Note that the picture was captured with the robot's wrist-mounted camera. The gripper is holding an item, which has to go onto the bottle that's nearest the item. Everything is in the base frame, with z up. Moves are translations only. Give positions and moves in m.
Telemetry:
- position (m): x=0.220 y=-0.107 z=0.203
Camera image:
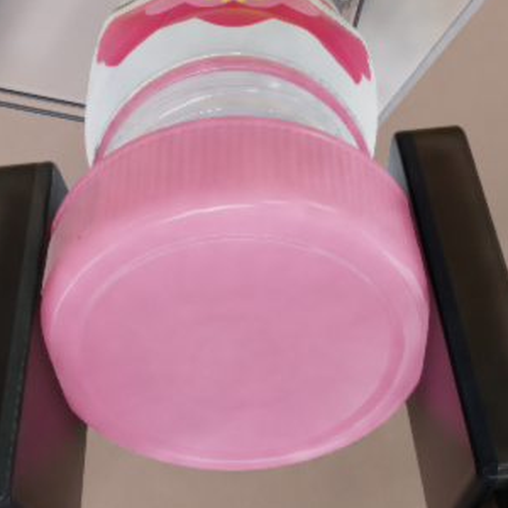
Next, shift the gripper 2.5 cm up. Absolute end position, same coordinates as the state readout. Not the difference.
x=0.220 y=-0.107 z=0.228
